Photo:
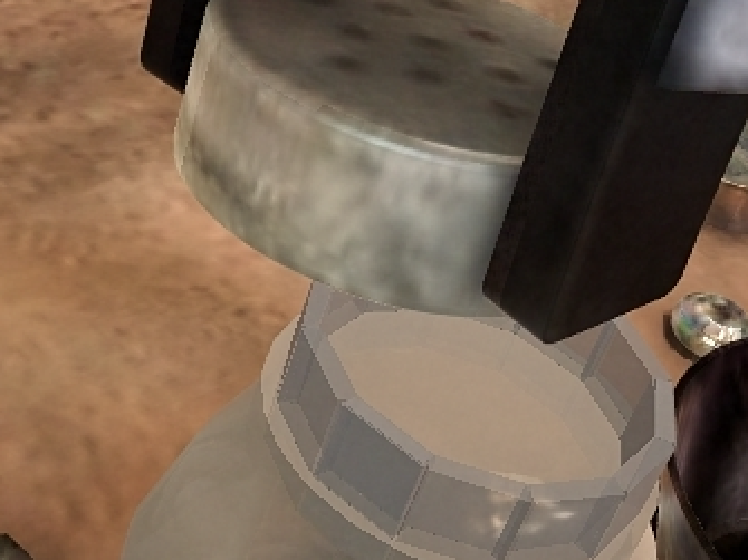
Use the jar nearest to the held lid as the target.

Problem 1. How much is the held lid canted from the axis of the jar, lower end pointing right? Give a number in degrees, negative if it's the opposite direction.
3
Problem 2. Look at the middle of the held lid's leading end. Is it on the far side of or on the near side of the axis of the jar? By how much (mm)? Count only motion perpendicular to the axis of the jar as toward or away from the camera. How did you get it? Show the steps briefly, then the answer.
Lower end at (385, 199), jar at (492, 353)
Gap along the axis ≈ 5.2 mm
Pushed straight on, it lands at (369, 242)
Its miss has a component of 56.3 px to the far side
Scale that way ≈ 6.33 px/mm
Offset = 56.3 / 6.33 = 8.9 mm
Answer: 8.9 mm to the far side
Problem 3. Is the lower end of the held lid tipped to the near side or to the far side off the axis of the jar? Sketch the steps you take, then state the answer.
If it were straight, the held lid would be seen about 57° from end-on
It's seen about 64° from end-on
Its tail end leans 64 - 57 = 7° to the far side, so its lower end points to the near side
Answer: near side
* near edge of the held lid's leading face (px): (332, 297)
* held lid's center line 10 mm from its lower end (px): (416, 104)
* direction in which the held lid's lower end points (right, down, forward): [-0.26, 0.86, 0.44]
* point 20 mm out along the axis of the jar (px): (571, 176)
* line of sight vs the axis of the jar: 53°
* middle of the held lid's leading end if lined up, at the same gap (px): (512, 310)
